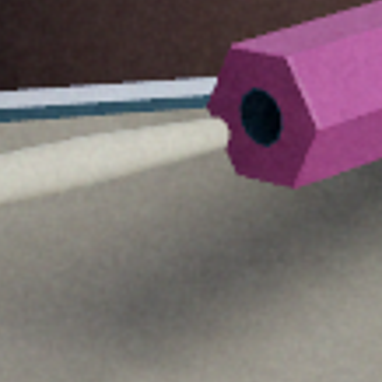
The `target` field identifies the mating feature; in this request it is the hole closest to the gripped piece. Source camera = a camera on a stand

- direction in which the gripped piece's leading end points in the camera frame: [0.63, -0.14, 0.76]
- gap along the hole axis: 6 mm
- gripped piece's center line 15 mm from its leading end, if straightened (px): [109, 169]
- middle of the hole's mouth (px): [261, 117]
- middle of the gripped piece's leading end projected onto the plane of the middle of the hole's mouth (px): [259, 120]
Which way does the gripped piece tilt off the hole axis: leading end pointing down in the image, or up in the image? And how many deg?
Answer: down, 4 deg
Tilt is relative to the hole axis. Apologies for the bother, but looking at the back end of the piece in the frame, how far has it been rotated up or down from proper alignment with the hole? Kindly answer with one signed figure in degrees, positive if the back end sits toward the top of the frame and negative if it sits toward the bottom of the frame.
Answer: +4°
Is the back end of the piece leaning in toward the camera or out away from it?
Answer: toward
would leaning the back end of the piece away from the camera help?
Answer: yes
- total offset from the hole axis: 0 mm
